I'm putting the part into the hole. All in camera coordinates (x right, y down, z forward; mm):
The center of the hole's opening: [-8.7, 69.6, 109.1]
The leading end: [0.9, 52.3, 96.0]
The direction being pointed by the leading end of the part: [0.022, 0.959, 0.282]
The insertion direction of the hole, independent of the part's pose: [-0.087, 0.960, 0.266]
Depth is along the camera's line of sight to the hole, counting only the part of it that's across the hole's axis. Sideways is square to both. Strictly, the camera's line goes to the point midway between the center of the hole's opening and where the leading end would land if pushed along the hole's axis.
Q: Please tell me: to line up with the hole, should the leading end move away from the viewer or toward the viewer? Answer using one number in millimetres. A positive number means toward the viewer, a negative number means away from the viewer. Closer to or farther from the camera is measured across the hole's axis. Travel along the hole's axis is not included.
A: -7.6
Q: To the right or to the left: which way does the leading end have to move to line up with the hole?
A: left
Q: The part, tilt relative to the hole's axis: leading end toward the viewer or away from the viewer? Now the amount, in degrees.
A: away, 1.2 degrees
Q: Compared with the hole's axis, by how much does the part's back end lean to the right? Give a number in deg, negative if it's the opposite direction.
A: -6.2
